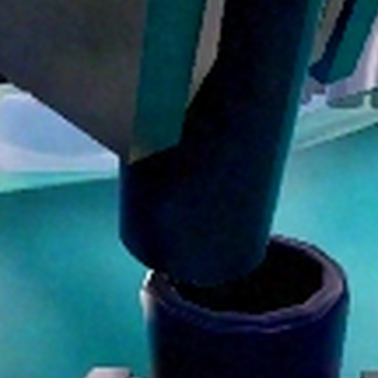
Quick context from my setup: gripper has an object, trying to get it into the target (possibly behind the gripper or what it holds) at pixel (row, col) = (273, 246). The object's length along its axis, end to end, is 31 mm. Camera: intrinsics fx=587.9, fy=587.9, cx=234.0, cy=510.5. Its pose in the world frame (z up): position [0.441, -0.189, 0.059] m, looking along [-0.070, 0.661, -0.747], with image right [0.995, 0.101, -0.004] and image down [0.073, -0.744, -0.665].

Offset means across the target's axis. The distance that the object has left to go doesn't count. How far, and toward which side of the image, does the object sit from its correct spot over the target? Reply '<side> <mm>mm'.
left 4.7mm
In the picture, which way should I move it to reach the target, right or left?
right
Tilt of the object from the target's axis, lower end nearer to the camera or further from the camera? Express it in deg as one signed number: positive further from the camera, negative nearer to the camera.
7
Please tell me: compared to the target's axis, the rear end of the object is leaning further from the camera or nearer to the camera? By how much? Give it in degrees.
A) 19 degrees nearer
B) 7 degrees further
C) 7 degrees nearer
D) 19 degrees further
C
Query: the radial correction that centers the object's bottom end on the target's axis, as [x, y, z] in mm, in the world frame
[4.5, 1.5, 0.0]
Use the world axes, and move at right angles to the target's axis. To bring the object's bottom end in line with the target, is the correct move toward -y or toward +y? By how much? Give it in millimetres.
1.5 mm +y
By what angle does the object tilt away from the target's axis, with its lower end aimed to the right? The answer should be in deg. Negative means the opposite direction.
-10
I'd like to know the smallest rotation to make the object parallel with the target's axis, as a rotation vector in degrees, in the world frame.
[-6, -11, 0]
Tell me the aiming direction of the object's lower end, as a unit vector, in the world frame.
[-0.19, 0.11, -0.98]
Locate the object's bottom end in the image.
[192, 242]
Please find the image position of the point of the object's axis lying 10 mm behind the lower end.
[208, 113]
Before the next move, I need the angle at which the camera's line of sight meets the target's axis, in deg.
64
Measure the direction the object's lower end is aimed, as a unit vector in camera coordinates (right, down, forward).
[-0.17, 0.56, 0.81]
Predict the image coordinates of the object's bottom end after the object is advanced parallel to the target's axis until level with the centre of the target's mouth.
[194, 279]
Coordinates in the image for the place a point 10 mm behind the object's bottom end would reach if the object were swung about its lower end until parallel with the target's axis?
[184, 104]
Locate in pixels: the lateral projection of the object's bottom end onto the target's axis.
[247, 236]
